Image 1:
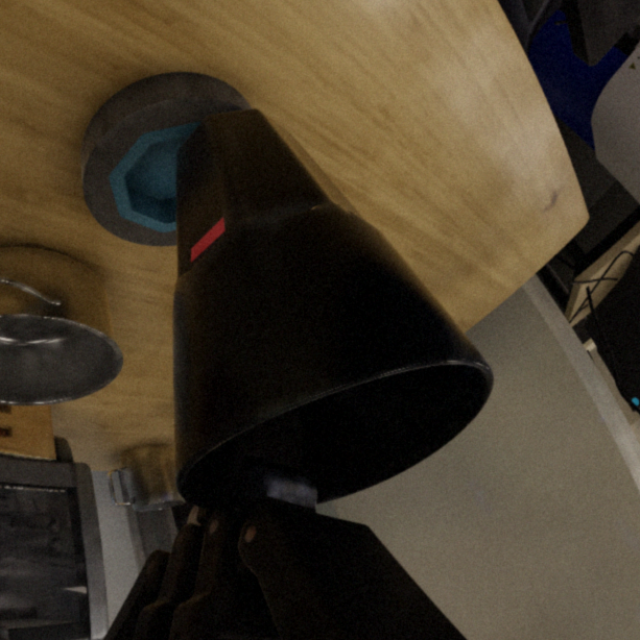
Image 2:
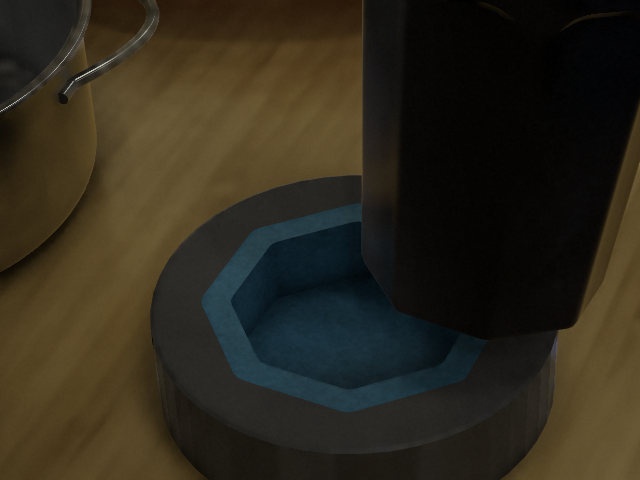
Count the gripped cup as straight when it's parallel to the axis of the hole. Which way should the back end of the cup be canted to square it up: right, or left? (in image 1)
It should be canted right.
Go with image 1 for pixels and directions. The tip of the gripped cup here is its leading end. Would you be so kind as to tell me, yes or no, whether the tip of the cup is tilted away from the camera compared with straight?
Yes
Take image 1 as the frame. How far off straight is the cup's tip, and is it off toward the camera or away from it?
10°, away from the camera
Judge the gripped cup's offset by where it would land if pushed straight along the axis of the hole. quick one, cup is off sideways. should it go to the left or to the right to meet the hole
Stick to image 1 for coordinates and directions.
to the left
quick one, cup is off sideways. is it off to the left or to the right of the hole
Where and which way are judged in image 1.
to the right
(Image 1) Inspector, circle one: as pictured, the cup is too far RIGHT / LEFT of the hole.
Right
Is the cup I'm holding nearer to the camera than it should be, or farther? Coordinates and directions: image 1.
It's nearer than it should be.
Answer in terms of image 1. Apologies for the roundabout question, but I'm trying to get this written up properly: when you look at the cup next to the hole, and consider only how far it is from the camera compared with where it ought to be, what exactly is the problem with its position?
It's too close to the camera
